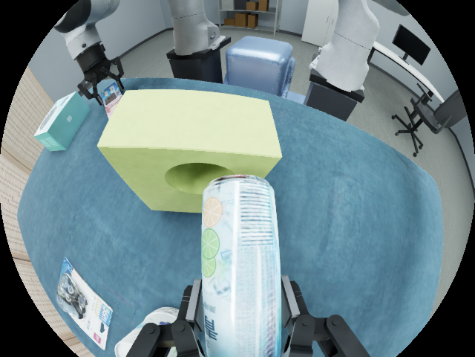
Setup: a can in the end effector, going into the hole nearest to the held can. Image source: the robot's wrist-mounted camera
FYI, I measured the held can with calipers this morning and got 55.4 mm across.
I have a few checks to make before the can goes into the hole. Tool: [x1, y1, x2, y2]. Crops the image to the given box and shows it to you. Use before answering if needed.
[90, 60, 370, 340]
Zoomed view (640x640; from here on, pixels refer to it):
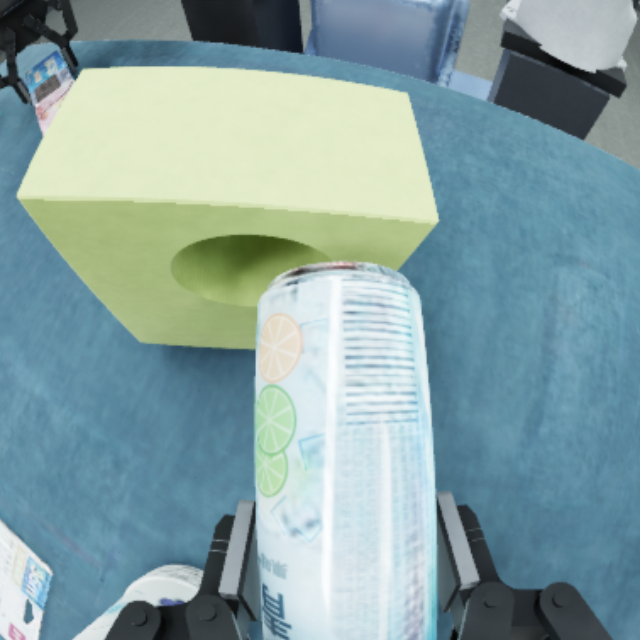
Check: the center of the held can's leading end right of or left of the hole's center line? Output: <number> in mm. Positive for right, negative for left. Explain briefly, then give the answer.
Leading end at [338, 291], hole at [254, 278]
Gap along the axis ≈ 2.5 mm
Pushed straight in, it lands at [338, 285]
Its miss has a component of 84.2 px right
Scale that way ≈ 2.92 px/mm
Offset = 84.2 / 2.92 = 28.8 mm
Final answer: 28.8
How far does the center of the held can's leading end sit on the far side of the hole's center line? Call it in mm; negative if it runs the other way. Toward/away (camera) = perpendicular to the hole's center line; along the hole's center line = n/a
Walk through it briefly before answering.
Leading end at [338, 291], hole at [254, 278]
Gap along the axis ≈ 2.5 mm
Pushed straight in, it lands at [338, 285]
Its miss has a component of 7.2 px away from the camera
Scale that way ≈ 1.17 px/mm
Offset = 7.2 / 1.17 = 6.2 mm
Final answer: 6.2
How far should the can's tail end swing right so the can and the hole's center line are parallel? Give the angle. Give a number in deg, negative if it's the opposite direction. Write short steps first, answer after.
Leading end at [338, 291]
50 mm back along its center line: [343, 439]
If it were straight, that would be at [346, 439]
The difference has a component of 2.6 px left
At about 3.16 px/mm, that's 2.6 / 3.16 = 0.8 mm
Its tail end leans asin(0.8 / 50) = 1° that way, so its leading end points right
Final answer: 1
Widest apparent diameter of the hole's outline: 169 px
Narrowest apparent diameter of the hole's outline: 72 px
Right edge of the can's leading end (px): [407, 291]
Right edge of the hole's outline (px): [338, 277]
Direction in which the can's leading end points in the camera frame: [-0.03, -0.91, 0.42]
